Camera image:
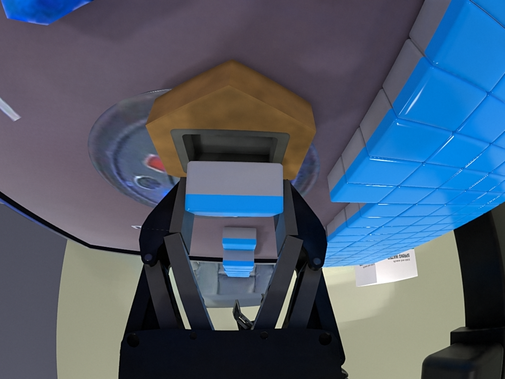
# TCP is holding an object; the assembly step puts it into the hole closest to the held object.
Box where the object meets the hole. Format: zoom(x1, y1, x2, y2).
zoom(160, 90, 380, 310)
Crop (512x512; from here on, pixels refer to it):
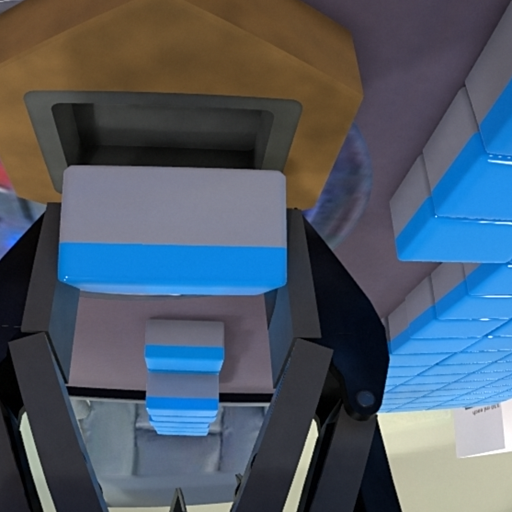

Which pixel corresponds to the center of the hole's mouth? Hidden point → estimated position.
(162, 152)

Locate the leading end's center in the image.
(174, 185)

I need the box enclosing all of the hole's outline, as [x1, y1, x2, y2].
[49, 102, 275, 194]

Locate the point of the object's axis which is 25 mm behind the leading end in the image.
(172, 283)

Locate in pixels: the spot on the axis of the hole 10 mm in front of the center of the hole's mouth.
(160, 184)

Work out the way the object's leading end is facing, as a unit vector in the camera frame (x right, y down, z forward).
[0.01, -0.99, 0.17]

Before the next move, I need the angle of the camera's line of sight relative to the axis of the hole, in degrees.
55.5°

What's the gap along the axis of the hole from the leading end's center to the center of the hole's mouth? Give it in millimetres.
11.8 mm

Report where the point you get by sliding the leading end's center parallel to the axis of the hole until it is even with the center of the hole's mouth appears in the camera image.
(176, 148)

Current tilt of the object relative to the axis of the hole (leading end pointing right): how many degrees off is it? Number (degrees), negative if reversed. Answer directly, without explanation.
-1.7

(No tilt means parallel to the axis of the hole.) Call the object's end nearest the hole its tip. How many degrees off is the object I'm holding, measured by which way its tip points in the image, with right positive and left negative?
-1.7°

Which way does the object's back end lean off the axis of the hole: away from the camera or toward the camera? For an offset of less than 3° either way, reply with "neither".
Away

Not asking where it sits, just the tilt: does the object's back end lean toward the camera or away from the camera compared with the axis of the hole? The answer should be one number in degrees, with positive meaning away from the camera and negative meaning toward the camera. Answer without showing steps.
16.7

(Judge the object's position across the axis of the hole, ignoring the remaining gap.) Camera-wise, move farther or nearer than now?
Farther
